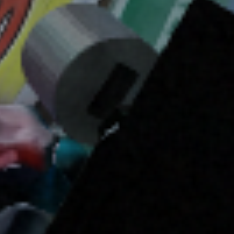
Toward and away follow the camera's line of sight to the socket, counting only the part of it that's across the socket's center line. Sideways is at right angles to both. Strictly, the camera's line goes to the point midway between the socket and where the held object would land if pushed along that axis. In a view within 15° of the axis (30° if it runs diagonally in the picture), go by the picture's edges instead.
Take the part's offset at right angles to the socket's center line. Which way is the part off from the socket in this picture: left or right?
left
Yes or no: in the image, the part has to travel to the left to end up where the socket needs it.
No
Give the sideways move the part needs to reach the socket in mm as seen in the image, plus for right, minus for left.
+6.2 mm
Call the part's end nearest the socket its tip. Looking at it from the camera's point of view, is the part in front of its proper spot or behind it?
behind
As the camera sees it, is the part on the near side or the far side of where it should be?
the far side
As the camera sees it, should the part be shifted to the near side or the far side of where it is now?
the near side
